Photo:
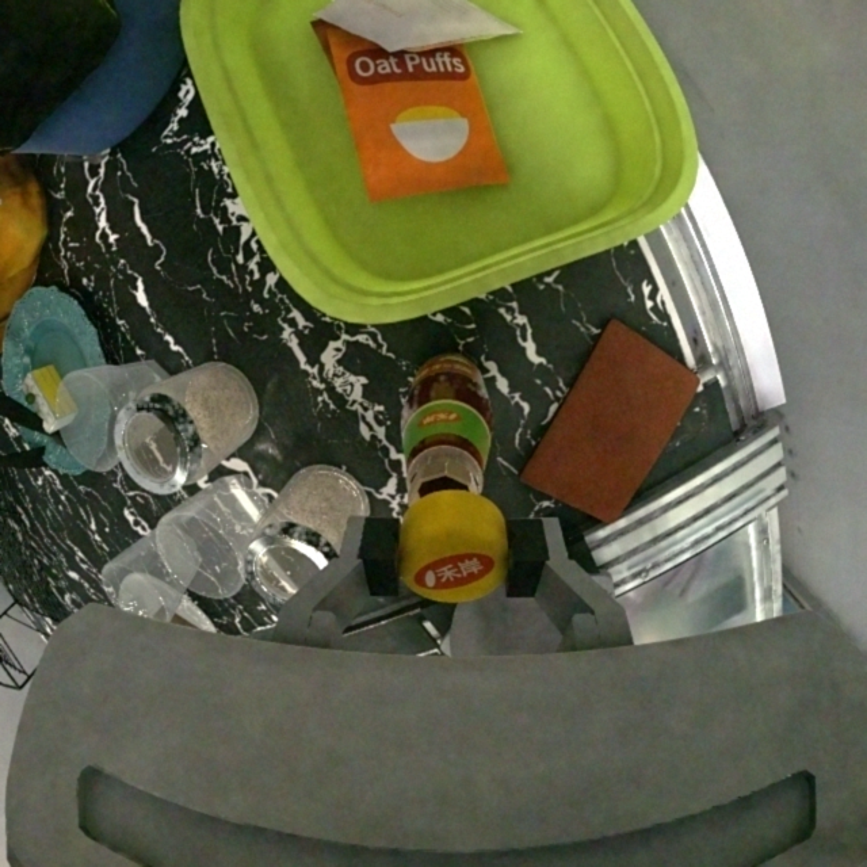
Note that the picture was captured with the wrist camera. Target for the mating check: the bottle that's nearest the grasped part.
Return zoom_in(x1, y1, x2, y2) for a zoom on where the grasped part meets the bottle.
zoom_in(350, 400, 550, 600)
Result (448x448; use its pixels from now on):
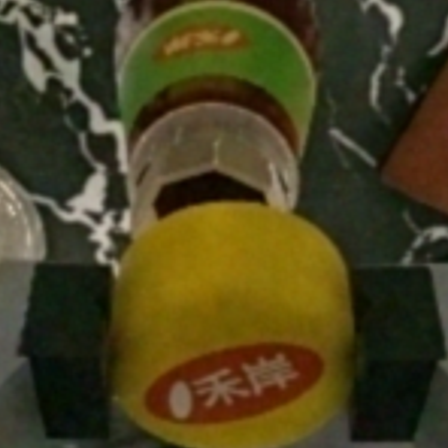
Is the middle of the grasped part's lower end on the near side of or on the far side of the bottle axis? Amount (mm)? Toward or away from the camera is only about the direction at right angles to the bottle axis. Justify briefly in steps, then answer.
Leading end at [231, 291], bottle at [208, 232]
Gap along the axis ≈ 25.4 mm
Pushed straight on, it lands at [232, 204]
Its miss has a component of 28.8 px to the near side
Scale that way ≈ 5.54 px/mm
Offset = 28.8 / 5.54 = 5.2 mm
Answer: 5.2 mm to the near side
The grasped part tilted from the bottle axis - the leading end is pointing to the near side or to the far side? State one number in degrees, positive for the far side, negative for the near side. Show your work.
If it were straight, the grasped part would be seen about 32° from end-on
It's seen about 43° from end-on
Its rear end leans 43 - 32 = 11° to the far side, so its leading end points to the near side
Answer: -11
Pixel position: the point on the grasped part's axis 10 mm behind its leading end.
[231, 344]
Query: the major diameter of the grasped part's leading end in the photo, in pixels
231
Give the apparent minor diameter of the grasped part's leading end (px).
167
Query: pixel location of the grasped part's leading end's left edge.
[115, 288]
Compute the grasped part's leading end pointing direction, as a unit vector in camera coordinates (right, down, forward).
[0.03, -0.50, 0.86]
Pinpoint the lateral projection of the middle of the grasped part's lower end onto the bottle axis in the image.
[204, 322]
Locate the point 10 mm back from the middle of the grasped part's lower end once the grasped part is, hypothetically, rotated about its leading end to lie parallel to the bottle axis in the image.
[231, 333]
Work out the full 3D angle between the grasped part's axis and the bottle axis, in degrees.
11
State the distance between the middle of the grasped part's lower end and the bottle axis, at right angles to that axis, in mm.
6.3
